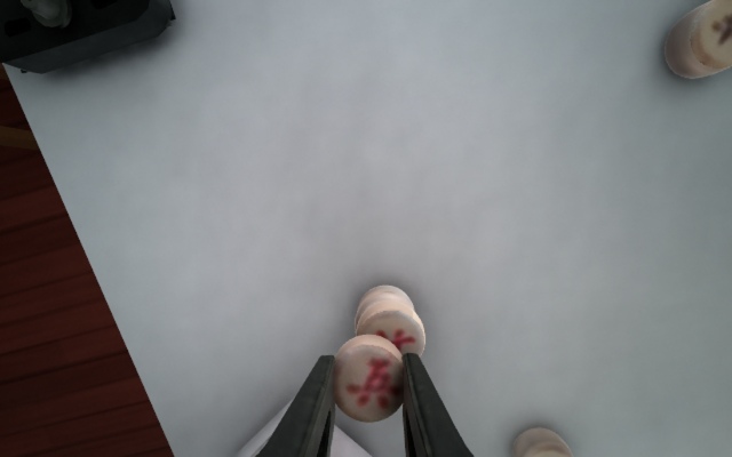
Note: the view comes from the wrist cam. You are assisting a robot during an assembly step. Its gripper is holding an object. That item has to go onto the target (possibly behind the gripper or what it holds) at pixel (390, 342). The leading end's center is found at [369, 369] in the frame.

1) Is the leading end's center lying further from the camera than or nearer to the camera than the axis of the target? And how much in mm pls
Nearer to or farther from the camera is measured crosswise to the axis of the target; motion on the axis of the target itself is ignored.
8 mm further
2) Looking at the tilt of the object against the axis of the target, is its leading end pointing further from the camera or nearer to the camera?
Further
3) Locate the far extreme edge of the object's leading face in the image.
[371, 405]
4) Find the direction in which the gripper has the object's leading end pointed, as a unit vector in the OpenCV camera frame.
[0.03, 0.03, 1.00]
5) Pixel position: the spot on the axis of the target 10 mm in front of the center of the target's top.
[393, 360]
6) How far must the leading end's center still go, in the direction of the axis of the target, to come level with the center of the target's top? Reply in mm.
4 mm
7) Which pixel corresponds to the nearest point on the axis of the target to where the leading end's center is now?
[391, 348]
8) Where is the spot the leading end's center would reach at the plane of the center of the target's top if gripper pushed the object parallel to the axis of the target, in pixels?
[369, 362]
